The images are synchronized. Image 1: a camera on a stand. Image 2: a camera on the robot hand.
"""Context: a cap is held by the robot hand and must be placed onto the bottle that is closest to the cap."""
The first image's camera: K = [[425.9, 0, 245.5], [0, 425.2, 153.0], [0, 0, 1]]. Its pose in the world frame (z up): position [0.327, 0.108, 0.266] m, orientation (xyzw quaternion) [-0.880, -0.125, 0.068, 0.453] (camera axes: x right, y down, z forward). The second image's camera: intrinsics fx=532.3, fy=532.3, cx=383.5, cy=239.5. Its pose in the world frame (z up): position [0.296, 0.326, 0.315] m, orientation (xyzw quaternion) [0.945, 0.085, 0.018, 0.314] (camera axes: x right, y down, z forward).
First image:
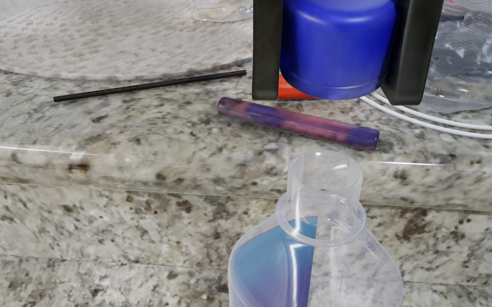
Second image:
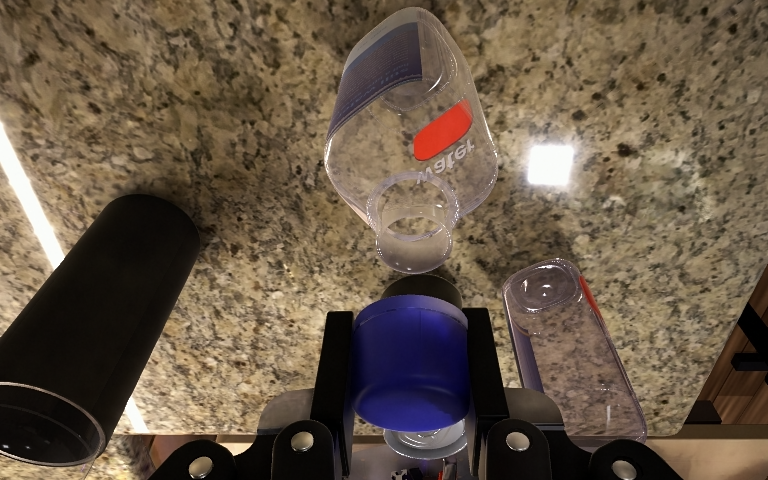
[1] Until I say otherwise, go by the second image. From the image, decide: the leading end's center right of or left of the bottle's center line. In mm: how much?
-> Left, 1.7 mm
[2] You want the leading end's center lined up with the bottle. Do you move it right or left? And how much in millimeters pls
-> Right, 1.7 mm
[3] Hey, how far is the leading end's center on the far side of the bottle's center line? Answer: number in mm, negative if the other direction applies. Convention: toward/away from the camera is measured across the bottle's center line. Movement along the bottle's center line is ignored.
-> -0.5
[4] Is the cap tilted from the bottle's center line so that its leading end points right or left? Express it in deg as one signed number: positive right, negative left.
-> 1.3
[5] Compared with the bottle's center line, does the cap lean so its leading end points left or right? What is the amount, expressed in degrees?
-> Right, 1.3°
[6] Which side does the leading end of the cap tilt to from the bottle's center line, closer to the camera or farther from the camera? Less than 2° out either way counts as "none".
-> Closer
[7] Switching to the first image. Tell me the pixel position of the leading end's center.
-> (332, 66)
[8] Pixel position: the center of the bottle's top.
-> (325, 170)
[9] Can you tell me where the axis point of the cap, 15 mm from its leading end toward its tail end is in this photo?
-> (338, 19)
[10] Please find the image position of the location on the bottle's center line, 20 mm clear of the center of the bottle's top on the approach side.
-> (332, 119)
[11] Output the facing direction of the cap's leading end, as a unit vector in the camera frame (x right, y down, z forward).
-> [0.04, 0.68, 0.73]
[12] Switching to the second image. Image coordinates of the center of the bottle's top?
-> (413, 244)
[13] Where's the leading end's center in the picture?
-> (411, 327)
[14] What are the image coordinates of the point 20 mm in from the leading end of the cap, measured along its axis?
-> (411, 398)
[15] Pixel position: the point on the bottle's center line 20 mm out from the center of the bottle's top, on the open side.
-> (415, 285)
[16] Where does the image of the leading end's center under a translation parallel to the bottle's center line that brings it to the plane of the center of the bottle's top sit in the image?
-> (408, 243)
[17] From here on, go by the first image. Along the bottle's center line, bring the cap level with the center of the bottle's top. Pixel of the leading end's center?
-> (320, 169)
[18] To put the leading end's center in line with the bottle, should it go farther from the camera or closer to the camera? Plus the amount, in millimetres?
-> Closer, 0.2 mm
